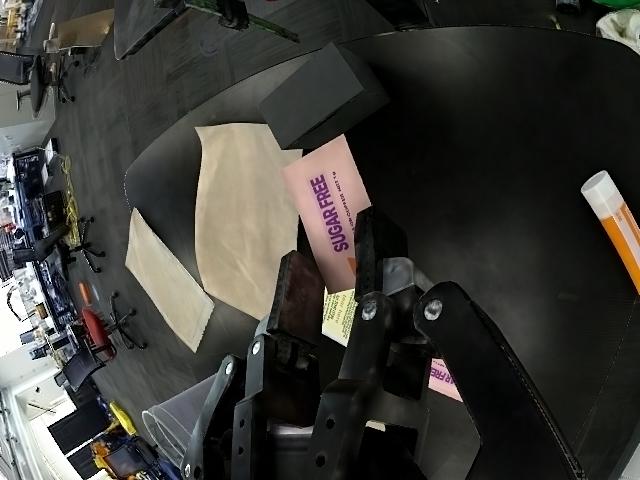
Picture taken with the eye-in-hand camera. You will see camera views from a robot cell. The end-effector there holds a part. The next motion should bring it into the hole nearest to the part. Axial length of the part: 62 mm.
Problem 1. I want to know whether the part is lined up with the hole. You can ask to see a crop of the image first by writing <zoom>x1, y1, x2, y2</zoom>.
<zoom>140, 40, 450, 350</zoom>
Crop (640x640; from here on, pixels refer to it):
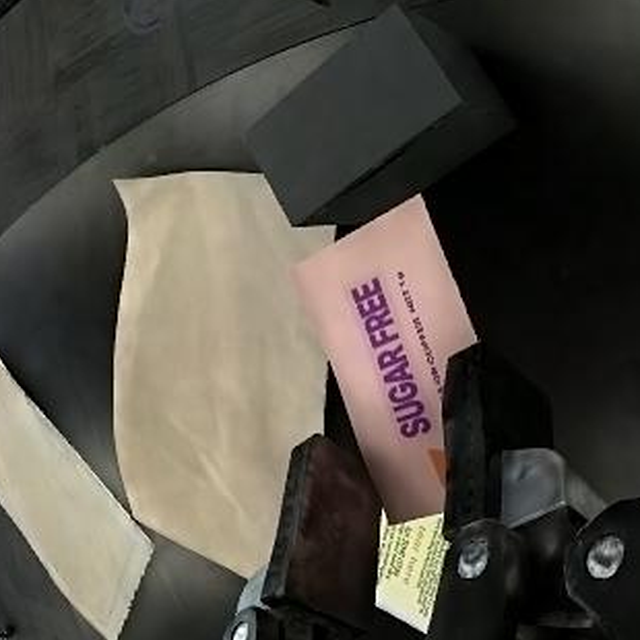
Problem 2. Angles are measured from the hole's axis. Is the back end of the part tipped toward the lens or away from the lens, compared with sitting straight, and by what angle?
Toward the lens, 2°
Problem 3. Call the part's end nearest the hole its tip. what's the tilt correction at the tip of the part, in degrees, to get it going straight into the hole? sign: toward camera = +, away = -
+2°
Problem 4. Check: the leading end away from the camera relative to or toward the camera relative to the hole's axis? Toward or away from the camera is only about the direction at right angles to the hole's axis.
Toward
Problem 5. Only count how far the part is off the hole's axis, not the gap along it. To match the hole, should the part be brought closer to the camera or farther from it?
Farther
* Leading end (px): (351, 231)
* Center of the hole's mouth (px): (379, 169)
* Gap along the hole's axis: 17.1 mm
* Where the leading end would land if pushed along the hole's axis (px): (313, 164)
